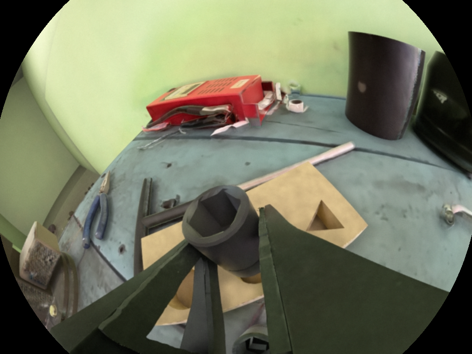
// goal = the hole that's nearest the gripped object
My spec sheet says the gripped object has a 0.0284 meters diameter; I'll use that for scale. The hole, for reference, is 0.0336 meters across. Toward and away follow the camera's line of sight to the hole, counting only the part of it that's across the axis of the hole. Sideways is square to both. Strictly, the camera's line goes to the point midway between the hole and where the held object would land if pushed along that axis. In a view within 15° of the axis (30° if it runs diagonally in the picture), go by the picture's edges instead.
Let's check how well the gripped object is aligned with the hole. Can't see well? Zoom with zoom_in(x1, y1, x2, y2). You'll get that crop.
zoom_in(180, 180, 320, 320)
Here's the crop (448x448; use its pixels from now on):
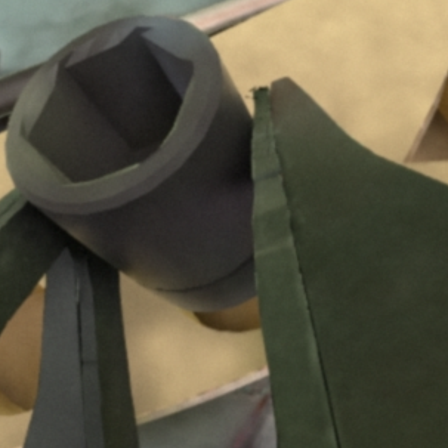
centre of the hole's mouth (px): (237,252)
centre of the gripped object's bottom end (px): (215,232)
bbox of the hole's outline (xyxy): [156, 177, 320, 332]
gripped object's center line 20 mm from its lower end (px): (165,176)
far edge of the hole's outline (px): (198,189)
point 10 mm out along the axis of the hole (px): (230,240)
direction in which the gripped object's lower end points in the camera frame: [0.39, 0.72, 0.58]
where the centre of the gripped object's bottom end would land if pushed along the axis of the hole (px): (233,261)
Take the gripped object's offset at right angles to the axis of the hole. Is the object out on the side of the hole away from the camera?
No
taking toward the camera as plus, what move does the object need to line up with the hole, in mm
-1.3 mm
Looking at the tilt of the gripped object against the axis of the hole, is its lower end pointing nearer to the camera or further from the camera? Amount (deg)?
12 degrees nearer
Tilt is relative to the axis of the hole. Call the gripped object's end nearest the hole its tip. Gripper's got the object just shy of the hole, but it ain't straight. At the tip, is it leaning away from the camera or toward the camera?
Toward
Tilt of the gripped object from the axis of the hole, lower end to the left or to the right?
right
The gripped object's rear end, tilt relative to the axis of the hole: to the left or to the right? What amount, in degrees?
5 degrees left
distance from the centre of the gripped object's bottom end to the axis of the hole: 2.1 mm
